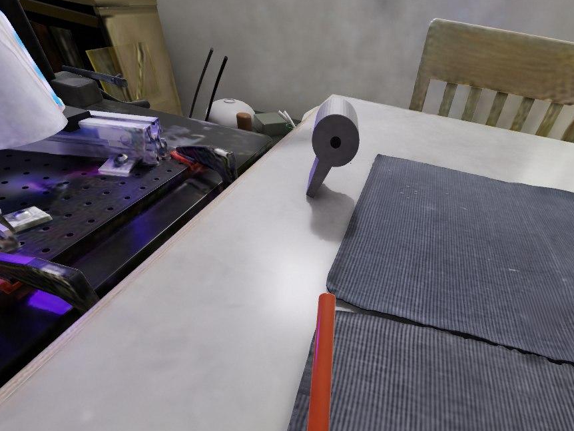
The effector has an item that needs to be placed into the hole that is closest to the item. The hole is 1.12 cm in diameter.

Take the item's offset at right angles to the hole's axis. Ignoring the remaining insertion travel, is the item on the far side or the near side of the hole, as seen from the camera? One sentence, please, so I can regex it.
It is on the near side.
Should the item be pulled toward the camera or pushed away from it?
pushed
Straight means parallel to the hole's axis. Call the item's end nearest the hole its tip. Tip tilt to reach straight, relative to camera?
10° away from the camera.
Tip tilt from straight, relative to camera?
10° toward the camera.
